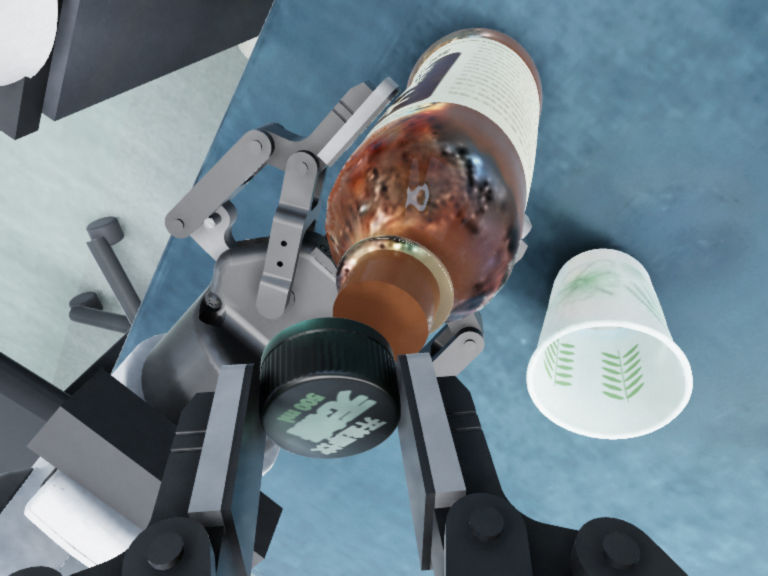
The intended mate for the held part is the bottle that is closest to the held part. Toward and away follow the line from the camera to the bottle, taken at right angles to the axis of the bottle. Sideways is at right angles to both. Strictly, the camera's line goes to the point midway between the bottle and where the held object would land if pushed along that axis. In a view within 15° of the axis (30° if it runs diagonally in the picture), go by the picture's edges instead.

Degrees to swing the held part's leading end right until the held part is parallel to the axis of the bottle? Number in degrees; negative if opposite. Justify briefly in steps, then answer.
Leading end at [328, 364]
10 mm back along its center line: [329, 398]
If it were straight, that would be at [311, 393]
The difference has a component of 17.6 px right
At about 4.56 px/mm, that's 17.6 / 4.56 = 3.9 mm
Its back end leans asin(3.9 / 10) = 23° that way, so its leading end points left
Final answer: 23

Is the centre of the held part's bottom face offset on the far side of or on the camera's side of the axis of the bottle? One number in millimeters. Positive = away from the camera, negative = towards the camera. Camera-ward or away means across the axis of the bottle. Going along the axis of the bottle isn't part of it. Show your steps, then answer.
Leading end at [328, 364], bottle at [379, 322]
Gap along the axis ≈ 16.5 mm
Pushed straight on, it lands at [351, 322]
Its miss has a component of 12.6 px away from the camera
Scale that way ≈ 2.97 px/mm
Offset = 12.6 / 2.97 = 4.2 mm
Final answer: 4.2
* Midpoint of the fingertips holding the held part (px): [329, 410]
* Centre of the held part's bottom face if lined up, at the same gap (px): [358, 365]
